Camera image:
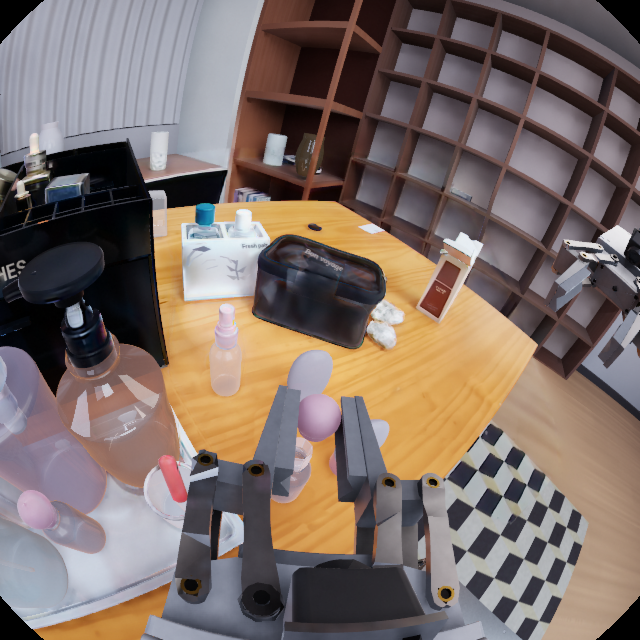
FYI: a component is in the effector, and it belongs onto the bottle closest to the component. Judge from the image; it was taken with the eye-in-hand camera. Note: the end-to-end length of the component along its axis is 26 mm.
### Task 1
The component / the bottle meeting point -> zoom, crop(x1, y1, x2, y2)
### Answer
crop(250, 390, 350, 490)
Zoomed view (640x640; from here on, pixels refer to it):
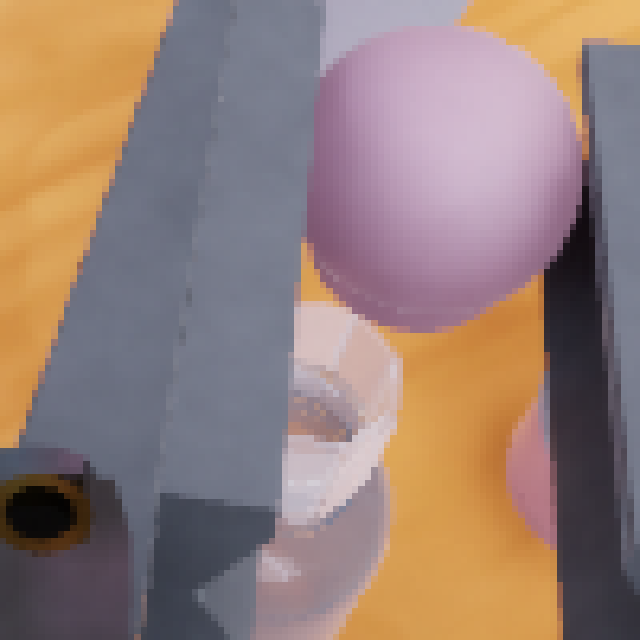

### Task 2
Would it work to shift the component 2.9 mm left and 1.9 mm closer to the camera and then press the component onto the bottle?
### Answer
No. Swing the component's upper end 3 degrees right and 2 degrees farther from the camera, pivoting on its bottom. Then make that move, and guide it straight on.

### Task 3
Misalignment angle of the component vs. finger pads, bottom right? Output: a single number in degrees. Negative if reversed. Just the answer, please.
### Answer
0

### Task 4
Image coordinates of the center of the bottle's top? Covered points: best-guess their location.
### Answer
(318, 374)

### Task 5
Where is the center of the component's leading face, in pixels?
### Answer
(412, 240)

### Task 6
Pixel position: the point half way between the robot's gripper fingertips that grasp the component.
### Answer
(435, 124)

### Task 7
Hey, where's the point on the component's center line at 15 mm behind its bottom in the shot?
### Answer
(439, 158)

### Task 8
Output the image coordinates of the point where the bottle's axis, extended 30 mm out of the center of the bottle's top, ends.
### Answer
(377, 237)

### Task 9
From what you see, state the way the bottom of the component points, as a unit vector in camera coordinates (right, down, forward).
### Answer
[-0.17, 0.75, 0.64]

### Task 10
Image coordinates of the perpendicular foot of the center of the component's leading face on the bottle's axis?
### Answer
(375, 243)

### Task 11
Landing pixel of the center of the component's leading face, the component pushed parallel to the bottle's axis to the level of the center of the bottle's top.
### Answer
(351, 370)

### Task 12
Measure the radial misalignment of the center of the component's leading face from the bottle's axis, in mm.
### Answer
3.5
